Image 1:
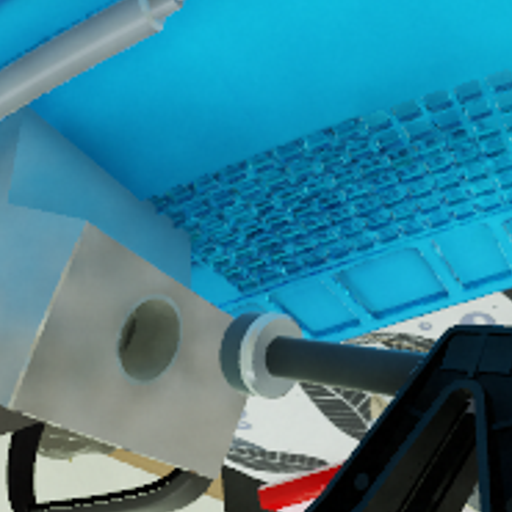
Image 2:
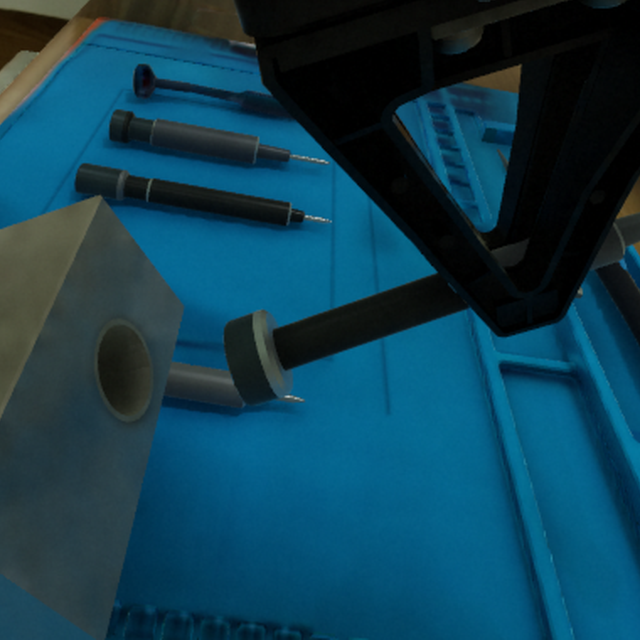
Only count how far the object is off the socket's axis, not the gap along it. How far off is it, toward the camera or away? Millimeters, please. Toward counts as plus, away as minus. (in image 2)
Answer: -1.3 mm
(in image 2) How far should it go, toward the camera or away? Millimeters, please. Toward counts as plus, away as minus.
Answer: +1.3 mm
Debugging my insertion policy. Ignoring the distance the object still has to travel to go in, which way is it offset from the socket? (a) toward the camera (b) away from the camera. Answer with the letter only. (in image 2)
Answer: b
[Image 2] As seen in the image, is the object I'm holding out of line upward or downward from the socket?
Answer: downward
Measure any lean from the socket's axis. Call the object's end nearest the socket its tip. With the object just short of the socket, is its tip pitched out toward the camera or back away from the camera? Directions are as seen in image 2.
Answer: Out toward the camera
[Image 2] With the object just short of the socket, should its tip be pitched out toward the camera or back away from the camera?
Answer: Back away from the camera
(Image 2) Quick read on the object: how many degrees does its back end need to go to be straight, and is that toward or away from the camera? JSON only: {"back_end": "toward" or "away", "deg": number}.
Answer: {"back_end": "toward", "deg": 10.2}
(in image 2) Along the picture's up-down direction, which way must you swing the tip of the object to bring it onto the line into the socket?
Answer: Upward
